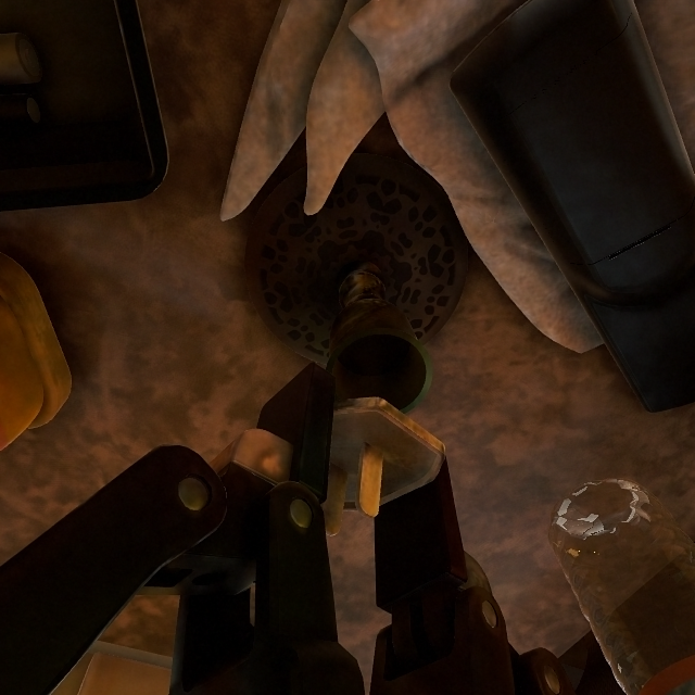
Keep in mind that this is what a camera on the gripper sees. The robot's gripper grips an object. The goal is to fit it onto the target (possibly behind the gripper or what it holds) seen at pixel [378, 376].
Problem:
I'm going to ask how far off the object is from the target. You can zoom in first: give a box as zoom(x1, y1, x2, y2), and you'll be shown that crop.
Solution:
zoom(210, 250, 550, 590)
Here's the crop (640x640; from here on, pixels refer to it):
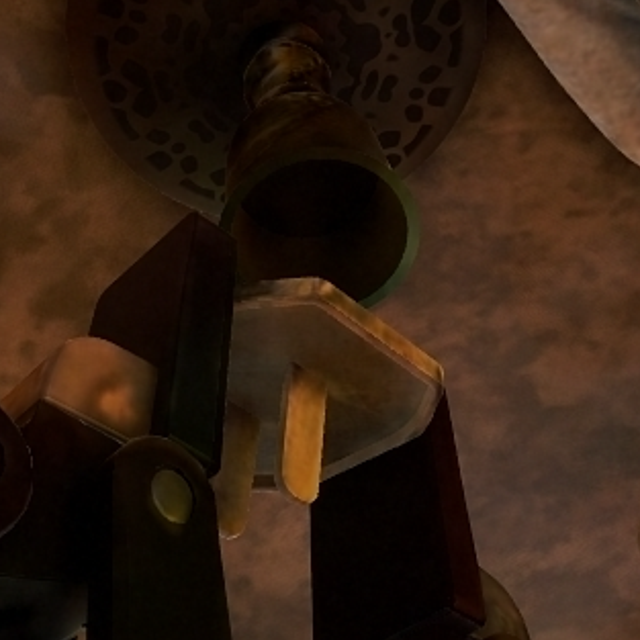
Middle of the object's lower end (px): (273, 384)
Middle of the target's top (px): (318, 239)
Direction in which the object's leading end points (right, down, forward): [0.11, -0.66, 0.75]
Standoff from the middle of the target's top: 19 mm
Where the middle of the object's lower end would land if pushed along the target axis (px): (265, 302)
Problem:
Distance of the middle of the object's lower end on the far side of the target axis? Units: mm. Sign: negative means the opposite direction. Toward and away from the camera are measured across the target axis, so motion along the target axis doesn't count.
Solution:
10
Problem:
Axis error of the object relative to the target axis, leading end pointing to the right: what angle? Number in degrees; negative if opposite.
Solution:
11
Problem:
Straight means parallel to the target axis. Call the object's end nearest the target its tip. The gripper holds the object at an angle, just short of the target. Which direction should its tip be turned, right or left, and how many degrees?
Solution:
Left, 11 degrees
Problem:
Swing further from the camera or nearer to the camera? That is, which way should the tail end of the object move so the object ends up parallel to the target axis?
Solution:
Nearer
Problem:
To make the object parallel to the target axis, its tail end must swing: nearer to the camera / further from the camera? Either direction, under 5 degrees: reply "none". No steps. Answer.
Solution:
Nearer
